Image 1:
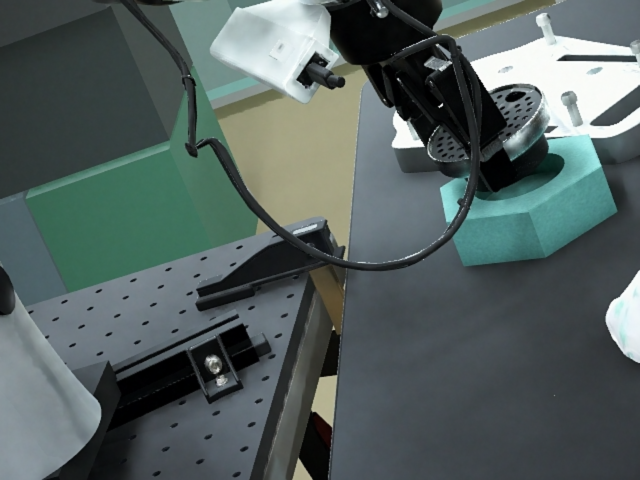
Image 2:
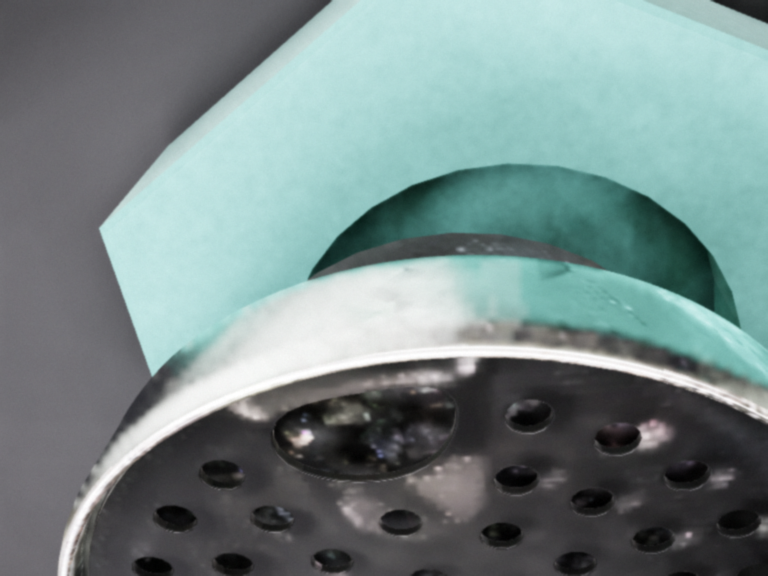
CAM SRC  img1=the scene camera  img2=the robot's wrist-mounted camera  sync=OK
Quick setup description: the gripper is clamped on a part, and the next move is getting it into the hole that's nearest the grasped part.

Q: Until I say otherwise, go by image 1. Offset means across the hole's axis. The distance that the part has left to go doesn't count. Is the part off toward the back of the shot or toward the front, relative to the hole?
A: Toward the back

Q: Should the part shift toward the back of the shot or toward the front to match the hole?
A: Toward the front

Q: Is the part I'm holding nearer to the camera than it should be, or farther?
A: It's farther than it should be.

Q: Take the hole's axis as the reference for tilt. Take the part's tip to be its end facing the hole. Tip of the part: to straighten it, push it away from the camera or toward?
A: Toward

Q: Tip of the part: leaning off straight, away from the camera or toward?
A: Away

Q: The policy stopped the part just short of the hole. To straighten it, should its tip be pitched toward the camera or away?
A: Its tip should be pitched toward the camera.

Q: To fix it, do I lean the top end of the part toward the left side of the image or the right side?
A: Right side

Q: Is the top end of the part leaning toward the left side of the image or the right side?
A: Left side

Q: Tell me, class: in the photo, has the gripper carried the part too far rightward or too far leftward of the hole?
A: It has carried it too far leftward.
